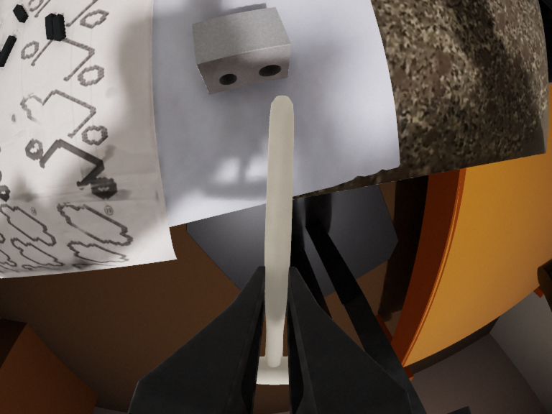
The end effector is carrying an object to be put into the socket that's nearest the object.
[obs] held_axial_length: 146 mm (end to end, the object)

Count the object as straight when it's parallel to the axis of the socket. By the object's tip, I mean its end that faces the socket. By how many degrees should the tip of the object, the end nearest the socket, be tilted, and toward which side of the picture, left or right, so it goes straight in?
15° to the left

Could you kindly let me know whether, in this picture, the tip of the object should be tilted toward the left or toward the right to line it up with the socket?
The tip should be tilted toward the left.

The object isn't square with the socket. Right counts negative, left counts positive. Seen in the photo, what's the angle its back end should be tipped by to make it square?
-15°

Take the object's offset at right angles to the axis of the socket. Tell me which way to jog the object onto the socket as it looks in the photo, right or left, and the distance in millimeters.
Left, 2.1 millimeters

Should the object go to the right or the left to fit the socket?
It should go to the left.

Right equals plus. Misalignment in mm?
2.1 mm

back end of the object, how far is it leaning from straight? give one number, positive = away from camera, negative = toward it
-3°
